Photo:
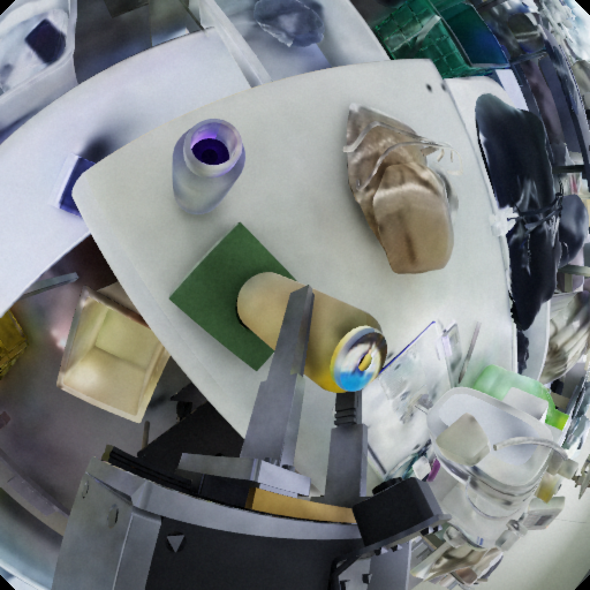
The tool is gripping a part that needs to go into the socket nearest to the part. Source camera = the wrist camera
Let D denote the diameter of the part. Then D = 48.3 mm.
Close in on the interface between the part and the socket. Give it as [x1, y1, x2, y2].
[210, 220, 450, 460]
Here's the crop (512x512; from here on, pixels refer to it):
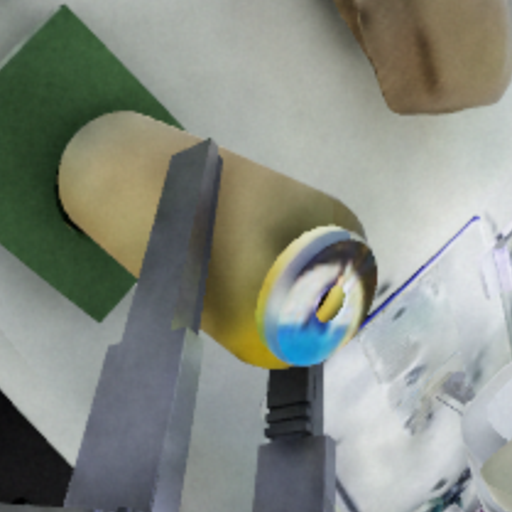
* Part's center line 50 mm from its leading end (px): (182, 214)

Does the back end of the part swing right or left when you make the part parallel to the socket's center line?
Left
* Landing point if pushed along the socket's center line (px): (111, 170)
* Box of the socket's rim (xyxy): [54, 122, 176, 247]
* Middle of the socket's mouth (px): (117, 186)
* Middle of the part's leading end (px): (115, 173)
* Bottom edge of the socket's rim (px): (118, 247)
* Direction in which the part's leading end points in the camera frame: [-0.51, -0.24, 0.83]

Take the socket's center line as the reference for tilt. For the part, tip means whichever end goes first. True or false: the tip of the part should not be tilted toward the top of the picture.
True
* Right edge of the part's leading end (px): (169, 166)

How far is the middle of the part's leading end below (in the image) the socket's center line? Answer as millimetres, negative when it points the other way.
-6.2
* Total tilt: 10°
